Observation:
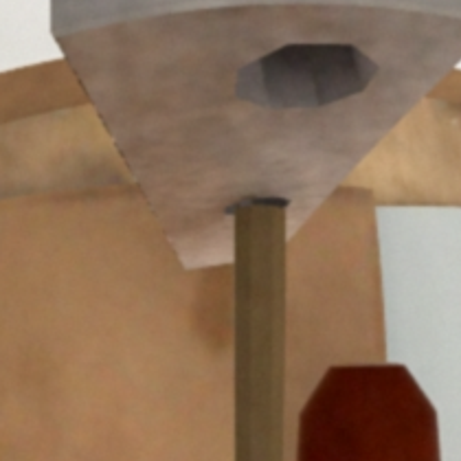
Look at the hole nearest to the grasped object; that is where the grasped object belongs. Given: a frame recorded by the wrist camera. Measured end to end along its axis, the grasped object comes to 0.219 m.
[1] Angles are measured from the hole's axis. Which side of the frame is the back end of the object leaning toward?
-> Left
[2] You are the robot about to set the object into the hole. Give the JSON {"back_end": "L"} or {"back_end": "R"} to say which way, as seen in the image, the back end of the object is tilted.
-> {"back_end": "L"}
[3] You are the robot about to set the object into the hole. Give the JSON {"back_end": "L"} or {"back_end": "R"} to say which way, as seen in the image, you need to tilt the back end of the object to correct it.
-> {"back_end": "R"}
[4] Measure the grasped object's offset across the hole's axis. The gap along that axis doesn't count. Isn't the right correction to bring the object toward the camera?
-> No
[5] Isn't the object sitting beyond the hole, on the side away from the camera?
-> No
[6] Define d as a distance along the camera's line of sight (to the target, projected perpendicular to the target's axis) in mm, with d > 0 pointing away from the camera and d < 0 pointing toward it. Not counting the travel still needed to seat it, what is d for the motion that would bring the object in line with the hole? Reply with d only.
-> 7
